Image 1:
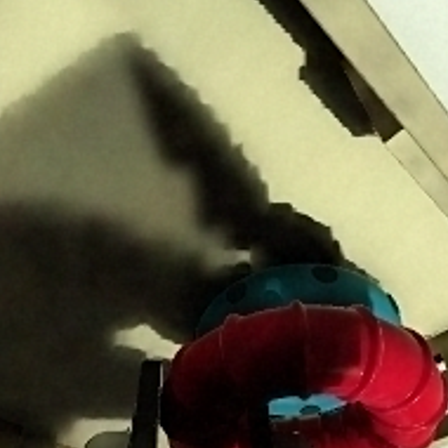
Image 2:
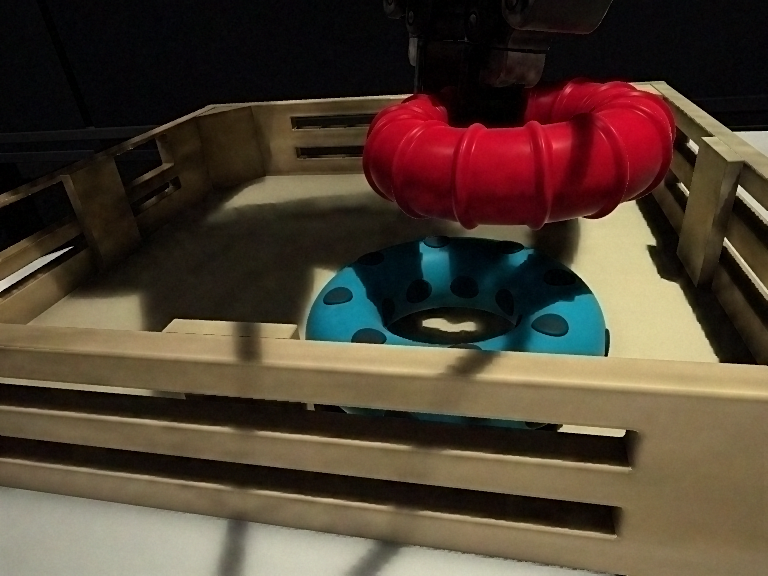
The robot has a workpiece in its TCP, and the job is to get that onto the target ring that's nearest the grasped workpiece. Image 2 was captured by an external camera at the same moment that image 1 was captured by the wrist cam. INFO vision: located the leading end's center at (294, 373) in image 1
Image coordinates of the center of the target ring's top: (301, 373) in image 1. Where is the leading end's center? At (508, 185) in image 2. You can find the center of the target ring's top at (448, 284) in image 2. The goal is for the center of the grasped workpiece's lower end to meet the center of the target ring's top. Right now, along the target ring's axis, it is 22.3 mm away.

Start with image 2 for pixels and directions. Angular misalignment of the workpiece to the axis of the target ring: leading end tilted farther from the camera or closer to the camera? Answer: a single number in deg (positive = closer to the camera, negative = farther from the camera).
0
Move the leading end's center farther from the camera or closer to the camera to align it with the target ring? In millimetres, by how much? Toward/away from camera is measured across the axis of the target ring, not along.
28 mm closer
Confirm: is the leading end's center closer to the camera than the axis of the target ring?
no
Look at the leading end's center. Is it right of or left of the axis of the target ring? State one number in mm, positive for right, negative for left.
19
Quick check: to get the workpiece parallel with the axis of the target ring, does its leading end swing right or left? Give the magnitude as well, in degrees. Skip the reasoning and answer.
1° left
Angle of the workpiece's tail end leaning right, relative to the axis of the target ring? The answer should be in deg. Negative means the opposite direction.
-1
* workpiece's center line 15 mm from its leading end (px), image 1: (299, 411)
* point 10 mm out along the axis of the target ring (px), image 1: (304, 393)
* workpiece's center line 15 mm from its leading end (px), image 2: (509, 141)
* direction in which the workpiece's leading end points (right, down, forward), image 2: [0.10, 0.86, 0.49]
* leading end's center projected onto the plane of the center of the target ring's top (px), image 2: (506, 244)
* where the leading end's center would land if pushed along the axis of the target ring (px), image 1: (287, 326)
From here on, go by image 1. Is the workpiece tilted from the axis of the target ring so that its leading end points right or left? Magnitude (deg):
1° right
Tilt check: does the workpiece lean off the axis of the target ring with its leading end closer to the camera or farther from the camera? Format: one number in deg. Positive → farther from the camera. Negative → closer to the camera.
-1
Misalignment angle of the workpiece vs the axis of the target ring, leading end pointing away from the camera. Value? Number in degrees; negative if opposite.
-1
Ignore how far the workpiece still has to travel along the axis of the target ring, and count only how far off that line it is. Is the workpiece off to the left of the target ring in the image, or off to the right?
It's off to the left.
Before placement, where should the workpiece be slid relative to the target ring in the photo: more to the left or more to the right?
It should be slid more to the right.
